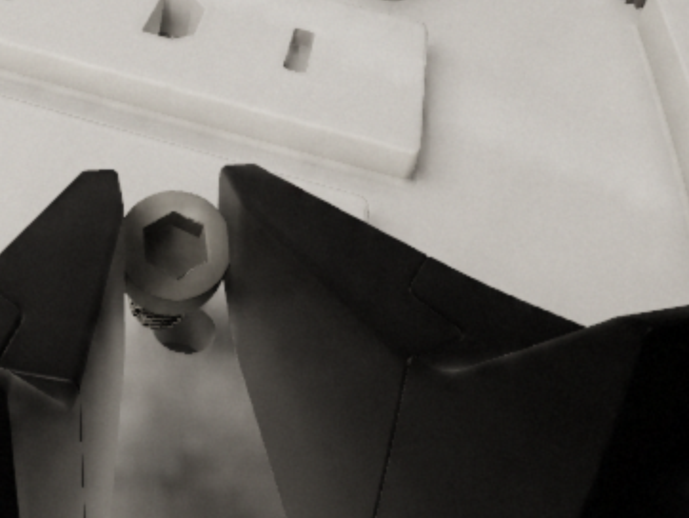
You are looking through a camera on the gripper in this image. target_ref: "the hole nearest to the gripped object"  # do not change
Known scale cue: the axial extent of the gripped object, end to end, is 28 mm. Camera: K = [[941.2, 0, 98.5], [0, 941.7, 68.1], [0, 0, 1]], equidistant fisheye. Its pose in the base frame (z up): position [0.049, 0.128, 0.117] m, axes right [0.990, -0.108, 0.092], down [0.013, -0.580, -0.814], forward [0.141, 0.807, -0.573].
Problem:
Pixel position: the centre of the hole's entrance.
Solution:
[184, 327]
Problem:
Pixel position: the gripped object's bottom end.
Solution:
[157, 300]
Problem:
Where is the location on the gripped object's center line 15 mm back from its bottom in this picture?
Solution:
[166, 273]
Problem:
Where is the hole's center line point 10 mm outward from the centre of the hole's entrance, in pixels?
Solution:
[195, 280]
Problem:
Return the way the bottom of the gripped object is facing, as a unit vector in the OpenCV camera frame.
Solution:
[-0.01, 0.45, 0.89]
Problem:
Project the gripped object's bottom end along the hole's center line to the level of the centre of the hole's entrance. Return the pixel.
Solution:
[153, 323]
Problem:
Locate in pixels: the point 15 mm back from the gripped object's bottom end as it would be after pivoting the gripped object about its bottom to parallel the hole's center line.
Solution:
[173, 224]
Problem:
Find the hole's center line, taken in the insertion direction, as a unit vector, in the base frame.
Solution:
[0.00, 0.00, -1.00]
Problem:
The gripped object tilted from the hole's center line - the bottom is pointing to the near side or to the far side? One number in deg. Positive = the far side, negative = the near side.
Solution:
28
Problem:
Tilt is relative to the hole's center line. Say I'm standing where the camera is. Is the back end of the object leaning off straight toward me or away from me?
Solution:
Toward
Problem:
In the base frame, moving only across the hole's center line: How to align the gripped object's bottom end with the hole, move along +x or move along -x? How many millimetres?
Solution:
4 mm +x
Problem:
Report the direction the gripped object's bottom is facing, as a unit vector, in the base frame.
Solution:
[0.12, 0.46, -0.88]
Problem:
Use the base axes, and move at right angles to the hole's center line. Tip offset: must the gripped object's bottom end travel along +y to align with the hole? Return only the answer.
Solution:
No
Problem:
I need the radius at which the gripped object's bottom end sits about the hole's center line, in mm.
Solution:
4
